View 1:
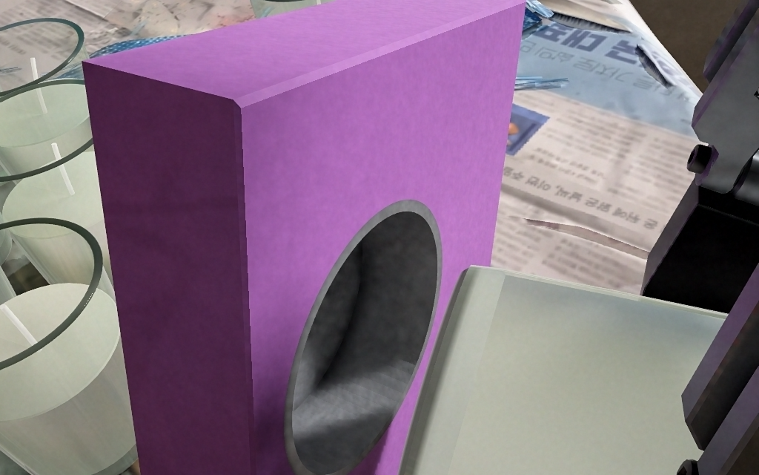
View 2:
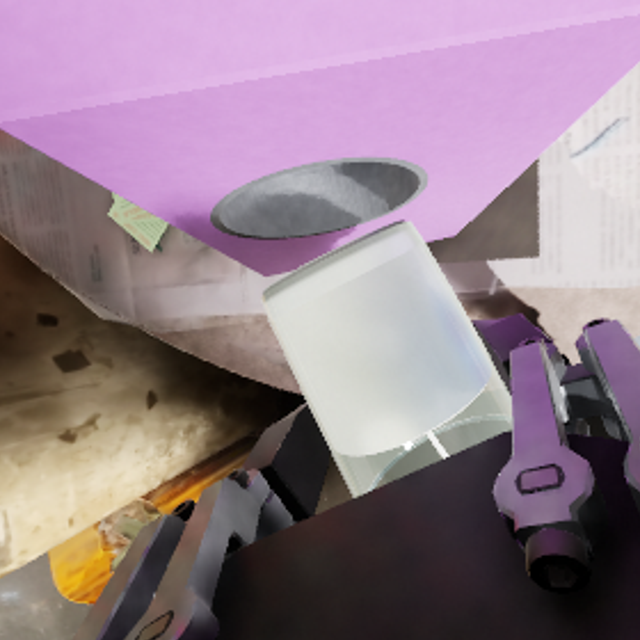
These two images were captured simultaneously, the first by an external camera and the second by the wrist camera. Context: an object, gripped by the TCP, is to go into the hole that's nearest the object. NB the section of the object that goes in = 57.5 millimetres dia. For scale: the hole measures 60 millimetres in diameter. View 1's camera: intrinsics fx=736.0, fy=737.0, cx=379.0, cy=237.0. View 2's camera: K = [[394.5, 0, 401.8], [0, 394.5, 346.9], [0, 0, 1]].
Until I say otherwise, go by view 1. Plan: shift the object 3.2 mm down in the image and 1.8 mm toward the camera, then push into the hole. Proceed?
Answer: No. That move goes the wrong way. Swing the object's back end 4° down in the image and 15° toward the camera, pivoting on its leading end. Move the object 3.2 mm up in the image and 1.8 mm toward the camera. Then slide it straight in.
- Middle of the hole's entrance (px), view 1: [374, 343]
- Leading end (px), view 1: [430, 382]
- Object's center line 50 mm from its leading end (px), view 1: [669, 458]
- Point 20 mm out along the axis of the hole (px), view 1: [456, 375]
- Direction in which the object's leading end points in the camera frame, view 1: [-0.94, -0.27, 0.18]
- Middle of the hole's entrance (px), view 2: [324, 206]
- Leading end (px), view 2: [334, 256]
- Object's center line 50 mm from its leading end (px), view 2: [404, 389]
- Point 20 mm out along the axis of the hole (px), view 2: [340, 270]
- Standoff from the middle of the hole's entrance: 14.6 mm
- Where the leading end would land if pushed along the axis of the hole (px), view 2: [323, 210]
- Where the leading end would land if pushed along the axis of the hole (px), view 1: [372, 358]
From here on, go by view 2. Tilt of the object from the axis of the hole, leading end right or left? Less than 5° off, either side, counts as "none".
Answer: Left
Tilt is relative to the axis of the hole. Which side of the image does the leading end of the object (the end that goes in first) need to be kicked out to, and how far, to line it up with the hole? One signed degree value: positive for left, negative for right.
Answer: -14°
